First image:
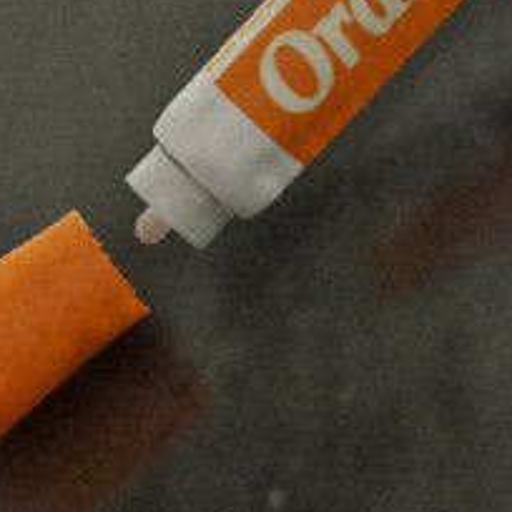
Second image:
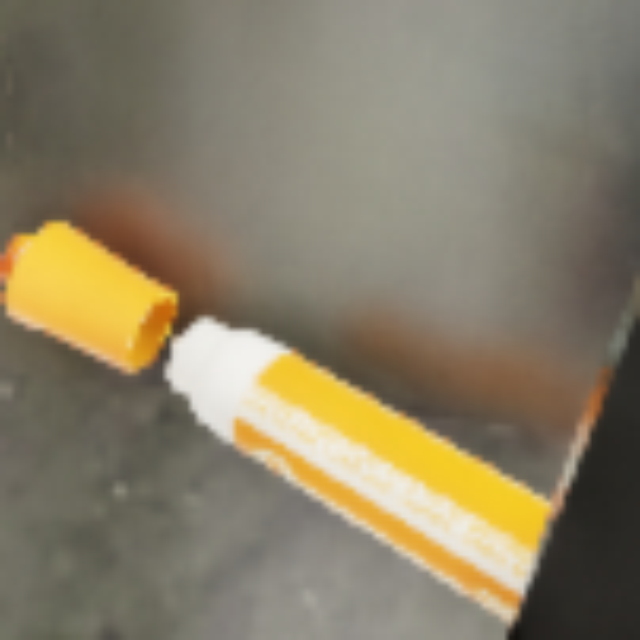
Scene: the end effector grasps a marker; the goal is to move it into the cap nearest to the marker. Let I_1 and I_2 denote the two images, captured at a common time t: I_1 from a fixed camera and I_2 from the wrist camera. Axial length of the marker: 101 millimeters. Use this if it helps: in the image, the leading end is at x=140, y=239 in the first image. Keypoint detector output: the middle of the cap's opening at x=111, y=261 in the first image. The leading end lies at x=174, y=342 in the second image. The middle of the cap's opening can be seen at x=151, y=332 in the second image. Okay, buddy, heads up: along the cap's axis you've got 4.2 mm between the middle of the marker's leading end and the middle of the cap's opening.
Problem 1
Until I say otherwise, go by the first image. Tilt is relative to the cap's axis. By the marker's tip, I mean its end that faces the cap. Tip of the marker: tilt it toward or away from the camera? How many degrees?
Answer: Toward, 5°

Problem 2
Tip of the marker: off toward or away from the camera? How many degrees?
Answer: Away, 5°

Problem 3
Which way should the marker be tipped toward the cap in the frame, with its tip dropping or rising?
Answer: rising
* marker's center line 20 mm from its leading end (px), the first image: x=255, y=116
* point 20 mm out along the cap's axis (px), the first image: x=248, y=161
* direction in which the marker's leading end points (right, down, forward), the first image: [-0.68, 0.73, 0.09]
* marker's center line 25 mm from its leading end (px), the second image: x=294, y=416
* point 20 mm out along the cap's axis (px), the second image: x=255, y=390
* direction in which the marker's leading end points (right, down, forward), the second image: [-0.74, -0.40, 0.54]
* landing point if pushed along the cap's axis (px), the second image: x=152, y=330
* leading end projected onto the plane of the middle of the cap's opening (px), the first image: x=111, y=260

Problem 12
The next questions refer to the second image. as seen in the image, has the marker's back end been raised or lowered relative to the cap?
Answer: it's been lowered.

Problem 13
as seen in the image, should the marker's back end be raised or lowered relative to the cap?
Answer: it should be raised.
